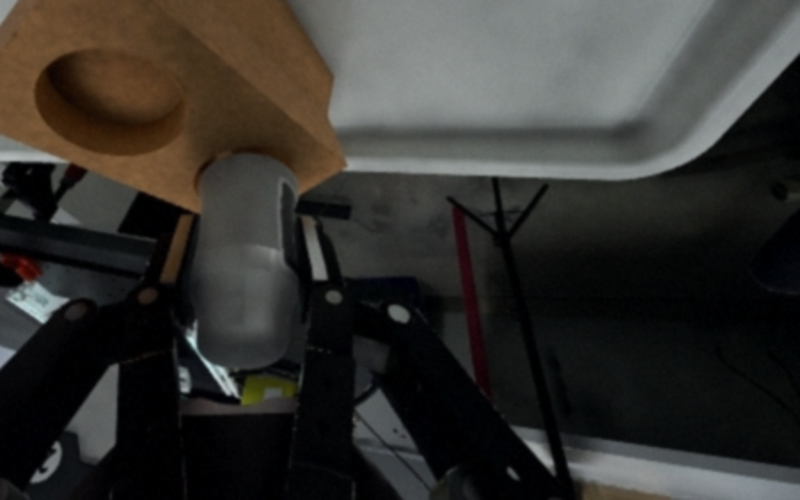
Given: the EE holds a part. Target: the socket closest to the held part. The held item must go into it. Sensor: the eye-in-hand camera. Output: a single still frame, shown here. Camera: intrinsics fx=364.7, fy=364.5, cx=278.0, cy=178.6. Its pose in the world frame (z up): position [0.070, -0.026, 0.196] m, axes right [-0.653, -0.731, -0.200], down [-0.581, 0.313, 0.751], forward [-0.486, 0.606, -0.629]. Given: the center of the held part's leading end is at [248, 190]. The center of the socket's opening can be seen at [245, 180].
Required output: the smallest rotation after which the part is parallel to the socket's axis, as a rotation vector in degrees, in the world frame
[1, -13, -3]
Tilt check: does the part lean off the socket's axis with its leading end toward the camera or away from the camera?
Away
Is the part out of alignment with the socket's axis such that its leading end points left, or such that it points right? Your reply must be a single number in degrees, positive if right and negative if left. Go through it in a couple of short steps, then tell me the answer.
Leading end at [248, 190]
50 mm back along its center line: [244, 294]
If it were straight, that would be at [269, 301]
The difference has a component of 22.9 px left
At about 2.84 px/mm, that's 22.9 / 2.84 = 8.1 mm
Its back end leans asin(8.1 / 50) = 9° that way, so its leading end points right
=> 9
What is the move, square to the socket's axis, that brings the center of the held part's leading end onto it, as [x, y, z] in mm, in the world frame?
[-1.1, 2.0, 0.2]
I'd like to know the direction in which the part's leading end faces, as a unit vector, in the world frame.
[0.07, 0.24, -0.97]
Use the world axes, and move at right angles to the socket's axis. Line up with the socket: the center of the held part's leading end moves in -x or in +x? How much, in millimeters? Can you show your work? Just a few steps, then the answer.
Move right ≈ -0.8 mm, along [-0.58, -0.72, -0.39]
Move away from the camera ≈ 2.1 mm, along [-0.76, 0.65, -0.08]
x: -0.8 × -0.58 + 2.1 × -0.76 = -1.1 mm
=> 1.1 mm -x
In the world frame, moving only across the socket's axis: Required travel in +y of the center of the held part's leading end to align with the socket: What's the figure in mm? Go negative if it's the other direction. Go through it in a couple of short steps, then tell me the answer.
Move right ≈ -0.8 mm, along [-0.58, -0.72, -0.39]
Move away from the camera ≈ 2.1 mm, along [-0.76, 0.65, -0.08]
y: -0.8 × -0.72 + 2.1 × 0.65 = 1.9 mm
=> 1.9
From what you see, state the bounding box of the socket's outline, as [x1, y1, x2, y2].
[193, 146, 294, 208]
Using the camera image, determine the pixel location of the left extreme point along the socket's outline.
[194, 190]
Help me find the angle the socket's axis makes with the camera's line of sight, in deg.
54
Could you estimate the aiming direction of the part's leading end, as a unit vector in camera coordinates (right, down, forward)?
[-0.03, -0.69, 0.72]
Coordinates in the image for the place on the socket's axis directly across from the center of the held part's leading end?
[247, 193]
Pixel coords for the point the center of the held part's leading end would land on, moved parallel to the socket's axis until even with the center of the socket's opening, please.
[246, 177]
